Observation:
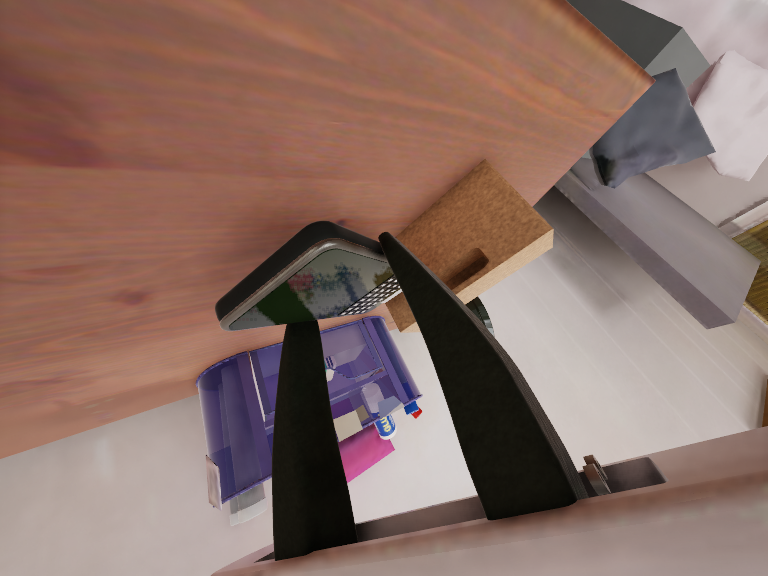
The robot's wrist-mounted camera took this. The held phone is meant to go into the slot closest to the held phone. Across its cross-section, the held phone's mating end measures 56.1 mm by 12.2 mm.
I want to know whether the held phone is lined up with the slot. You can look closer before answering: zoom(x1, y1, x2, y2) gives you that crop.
zoom(130, 90, 560, 520)
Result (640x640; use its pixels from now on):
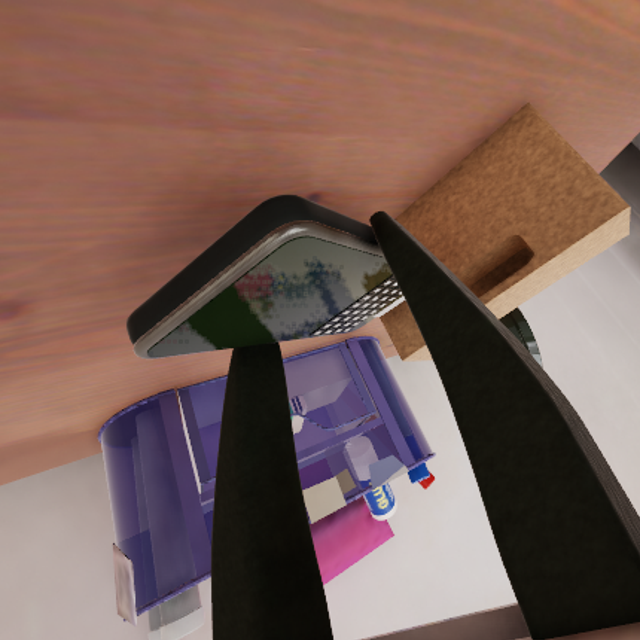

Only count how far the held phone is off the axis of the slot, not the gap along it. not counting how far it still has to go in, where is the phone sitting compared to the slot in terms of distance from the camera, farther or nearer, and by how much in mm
farther, 30 mm

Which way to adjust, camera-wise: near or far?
Near.

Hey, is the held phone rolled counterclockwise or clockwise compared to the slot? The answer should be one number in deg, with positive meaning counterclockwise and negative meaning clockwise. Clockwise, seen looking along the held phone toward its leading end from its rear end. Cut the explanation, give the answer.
-3

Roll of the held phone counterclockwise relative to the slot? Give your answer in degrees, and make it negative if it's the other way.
-3

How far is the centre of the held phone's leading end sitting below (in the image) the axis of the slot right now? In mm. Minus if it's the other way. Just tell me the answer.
+15

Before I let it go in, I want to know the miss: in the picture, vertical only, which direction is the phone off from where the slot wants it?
Down

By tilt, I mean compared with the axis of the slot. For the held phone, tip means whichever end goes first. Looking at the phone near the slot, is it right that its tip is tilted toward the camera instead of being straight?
No

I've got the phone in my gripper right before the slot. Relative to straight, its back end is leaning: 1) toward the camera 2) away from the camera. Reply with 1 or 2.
1

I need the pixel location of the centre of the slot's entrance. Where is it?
[469, 285]

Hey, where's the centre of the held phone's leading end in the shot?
[393, 293]

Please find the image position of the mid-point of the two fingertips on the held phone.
[319, 282]

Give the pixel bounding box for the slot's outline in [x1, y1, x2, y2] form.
[415, 236, 532, 328]

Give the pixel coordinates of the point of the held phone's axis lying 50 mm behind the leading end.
[328, 290]

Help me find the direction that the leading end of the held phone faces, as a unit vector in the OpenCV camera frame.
[0.49, 0.02, 0.87]

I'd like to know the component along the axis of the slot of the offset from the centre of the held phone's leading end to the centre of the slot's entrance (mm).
10 mm

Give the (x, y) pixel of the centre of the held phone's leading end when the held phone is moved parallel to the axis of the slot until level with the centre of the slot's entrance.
[403, 296]

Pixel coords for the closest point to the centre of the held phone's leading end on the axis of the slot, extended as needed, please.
[462, 281]

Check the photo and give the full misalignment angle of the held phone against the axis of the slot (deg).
7°
